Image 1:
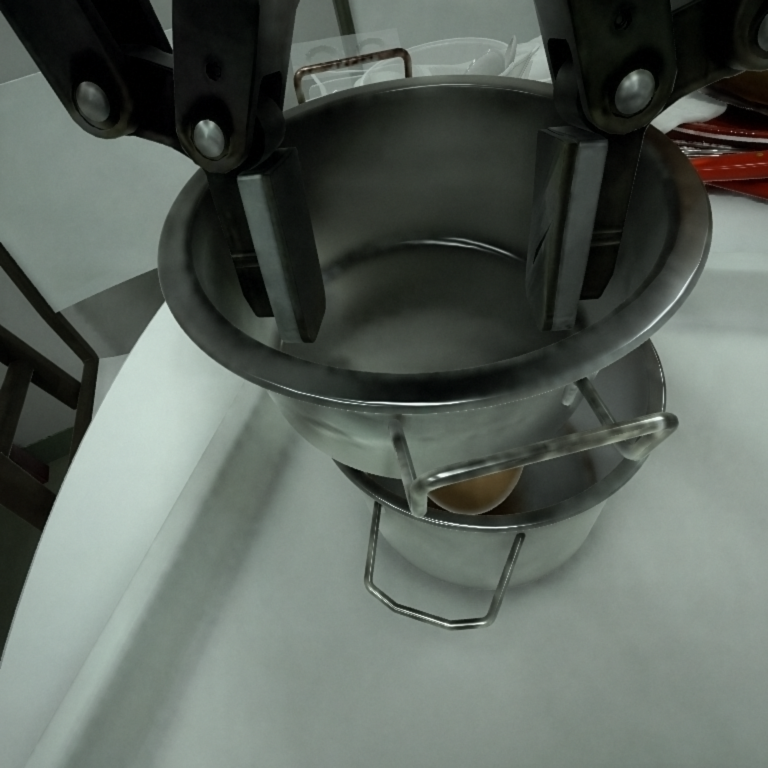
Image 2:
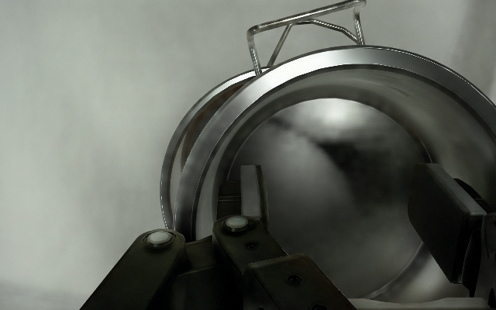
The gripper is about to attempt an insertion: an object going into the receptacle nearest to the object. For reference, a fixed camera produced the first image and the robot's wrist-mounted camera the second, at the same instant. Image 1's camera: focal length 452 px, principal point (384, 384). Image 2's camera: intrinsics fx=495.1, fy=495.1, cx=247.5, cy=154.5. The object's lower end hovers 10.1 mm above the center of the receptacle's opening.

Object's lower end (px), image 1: (424, 339)
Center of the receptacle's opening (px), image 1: (475, 363)
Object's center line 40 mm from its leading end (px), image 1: (417, 209)
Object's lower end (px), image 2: (327, 201)
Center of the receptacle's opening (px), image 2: (286, 192)
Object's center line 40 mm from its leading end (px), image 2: (353, 227)
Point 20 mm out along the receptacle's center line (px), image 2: (295, 204)
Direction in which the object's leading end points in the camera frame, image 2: [-0.02, -0.09, 1.00]
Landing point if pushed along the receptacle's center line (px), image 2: (321, 195)
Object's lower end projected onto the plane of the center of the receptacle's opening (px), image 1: (427, 363)
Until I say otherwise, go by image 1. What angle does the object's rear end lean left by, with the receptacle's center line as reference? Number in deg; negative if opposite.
-3
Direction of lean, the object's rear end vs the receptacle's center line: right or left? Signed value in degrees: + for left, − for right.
-3
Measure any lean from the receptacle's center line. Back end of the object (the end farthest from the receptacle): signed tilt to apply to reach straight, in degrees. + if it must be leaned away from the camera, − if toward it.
3°
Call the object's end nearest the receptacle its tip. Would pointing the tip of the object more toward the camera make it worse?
No
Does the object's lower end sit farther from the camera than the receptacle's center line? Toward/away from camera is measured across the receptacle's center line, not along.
Yes
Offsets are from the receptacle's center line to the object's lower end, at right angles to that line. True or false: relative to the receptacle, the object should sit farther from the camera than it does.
False
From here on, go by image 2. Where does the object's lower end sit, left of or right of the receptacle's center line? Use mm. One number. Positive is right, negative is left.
13.5
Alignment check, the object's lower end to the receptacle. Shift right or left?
Left
